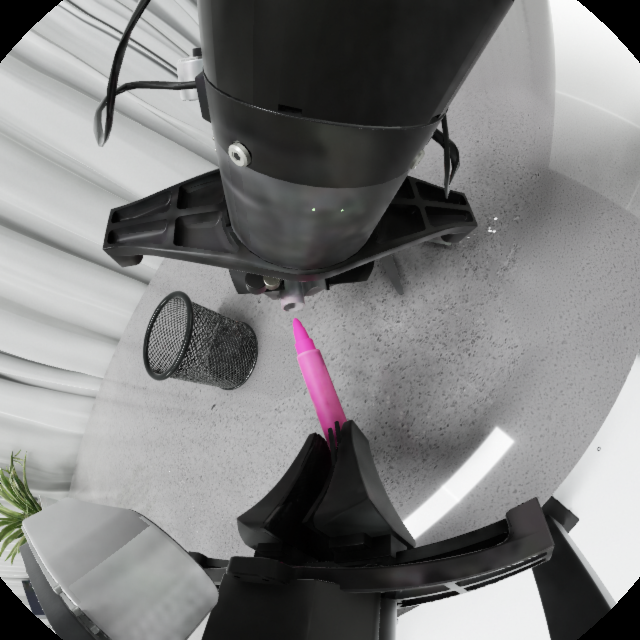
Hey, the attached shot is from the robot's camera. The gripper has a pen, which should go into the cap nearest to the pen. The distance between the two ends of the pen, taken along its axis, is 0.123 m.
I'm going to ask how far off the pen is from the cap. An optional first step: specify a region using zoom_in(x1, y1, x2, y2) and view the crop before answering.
zoom_in(260, 290, 360, 390)
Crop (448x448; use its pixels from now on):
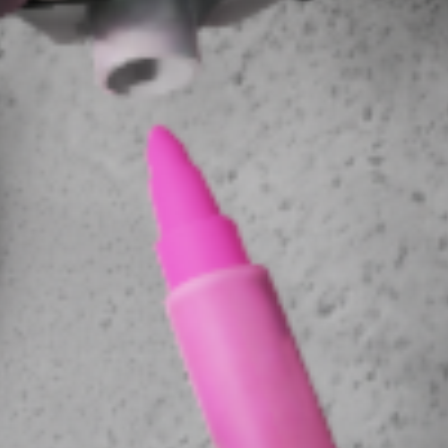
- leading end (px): [156, 126]
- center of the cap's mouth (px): [148, 77]
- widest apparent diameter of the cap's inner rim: 89 px
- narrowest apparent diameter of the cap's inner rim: 38 px
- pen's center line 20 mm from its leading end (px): [201, 253]
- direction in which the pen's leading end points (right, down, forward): [-0.34, -0.87, 0.37]
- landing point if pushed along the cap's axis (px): [151, 89]
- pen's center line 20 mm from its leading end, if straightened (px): [175, 261]
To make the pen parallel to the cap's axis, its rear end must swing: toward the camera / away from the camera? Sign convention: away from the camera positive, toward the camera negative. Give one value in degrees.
+1
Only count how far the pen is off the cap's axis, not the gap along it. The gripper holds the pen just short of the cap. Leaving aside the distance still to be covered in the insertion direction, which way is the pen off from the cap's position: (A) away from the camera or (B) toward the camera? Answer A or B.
A
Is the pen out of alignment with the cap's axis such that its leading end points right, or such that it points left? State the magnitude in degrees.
left, 11°
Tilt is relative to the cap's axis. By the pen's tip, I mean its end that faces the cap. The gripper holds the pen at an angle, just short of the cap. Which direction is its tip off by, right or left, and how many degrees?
Left, 11 degrees
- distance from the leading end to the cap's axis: 4 mm
